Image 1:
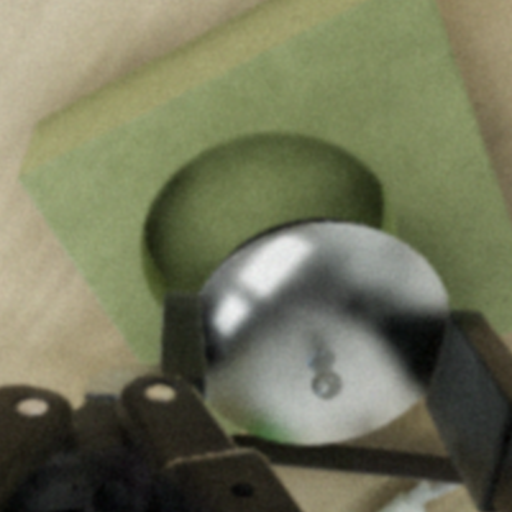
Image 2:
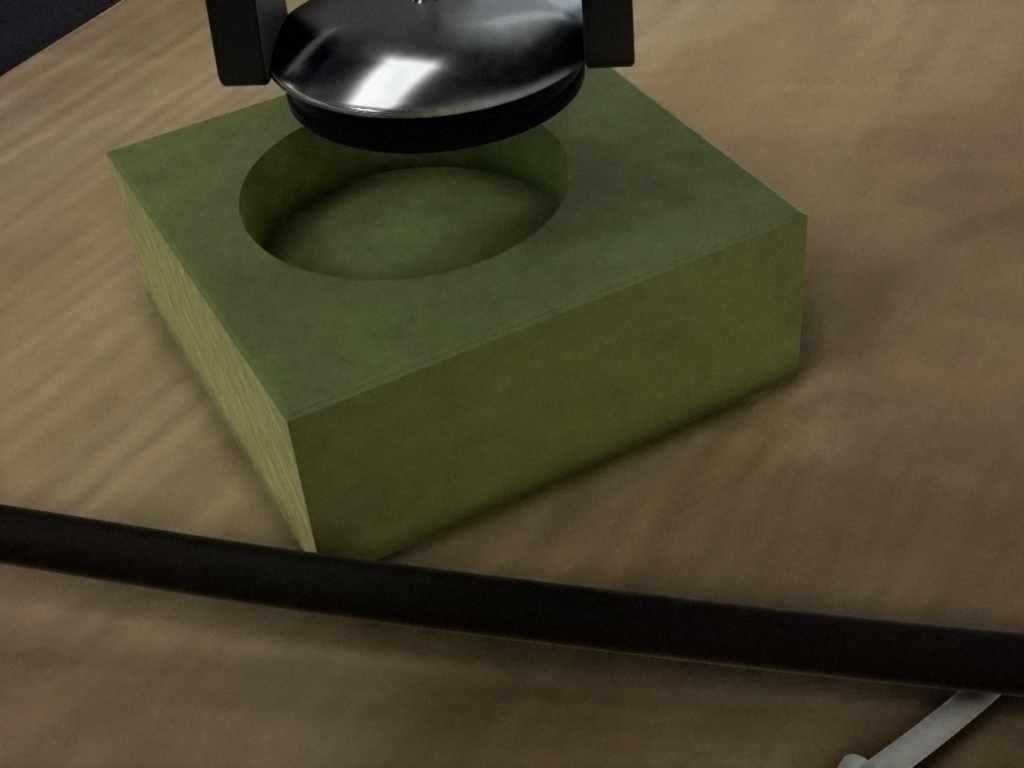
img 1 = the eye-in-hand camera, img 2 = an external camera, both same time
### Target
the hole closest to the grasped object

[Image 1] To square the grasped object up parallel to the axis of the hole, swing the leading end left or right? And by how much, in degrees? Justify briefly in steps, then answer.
Leading end at (311, 321)
20 mm back along its center line: (325, 379)
If it were straight, that would be at (324, 382)
The difference has a component of 1.6 px right
At about 5.61 px/mm, that's 1.6 / 5.61 = 0.3 mm
Its rear end leans asin(0.3 / 20) = 1° that way, so its leading end points left
So: 1 degree right
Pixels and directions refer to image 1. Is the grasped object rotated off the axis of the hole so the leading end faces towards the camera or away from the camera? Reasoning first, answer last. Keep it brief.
Leading end at (311, 321)
20 mm back along its center line: (325, 379)
If it were straight, that would be at (324, 382)
The difference has a component of 3.5 px towards the camera
At about 4.31 px/mm, that's 3.5 / 4.31 = 0.8 mm
Its rear end leans asin(0.8 / 20) = 2° that way, so its leading end points away from the camera
So: away
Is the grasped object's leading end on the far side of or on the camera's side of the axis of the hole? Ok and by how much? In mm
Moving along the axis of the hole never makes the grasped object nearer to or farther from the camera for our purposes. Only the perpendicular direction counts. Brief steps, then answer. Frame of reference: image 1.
Image 1: leading end at (311, 321), hole at (266, 252)
Image 2: leading end at (436, 80), hole at (404, 180)
Let g be the gap along the axis, d the offset away from image 1's camera, and s the offset to the right in image 1
s ≈ 6.3 mm
In image 1 it looks 15.3 mm out along the axis: 0.5 g + 0.87 d - 0.03 s = 15.3
In image 2 it looks 14.5 mm out along the axis: 0.85 g - 0.53 d + 0.07 s = 14.5
Solving: g = 20.3 mm, d = 6.1 mm
So: 6.1 mm to the far side
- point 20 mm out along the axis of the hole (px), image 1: (274, 301)
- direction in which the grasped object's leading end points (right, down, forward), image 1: [0.05, -0.53, 0.85]
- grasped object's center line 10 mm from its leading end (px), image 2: (429, 20)
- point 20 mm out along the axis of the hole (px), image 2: (389, 72)
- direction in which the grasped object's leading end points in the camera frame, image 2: [0.07, 0.79, 0.61]
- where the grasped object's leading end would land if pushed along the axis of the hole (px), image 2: (449, 192)
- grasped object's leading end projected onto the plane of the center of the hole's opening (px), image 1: (300, 270)
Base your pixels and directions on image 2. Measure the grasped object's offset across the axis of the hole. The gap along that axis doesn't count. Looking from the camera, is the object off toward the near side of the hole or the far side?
Near side
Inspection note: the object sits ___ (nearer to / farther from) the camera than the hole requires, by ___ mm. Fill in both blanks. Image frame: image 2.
Nearer to, 5.2 mm
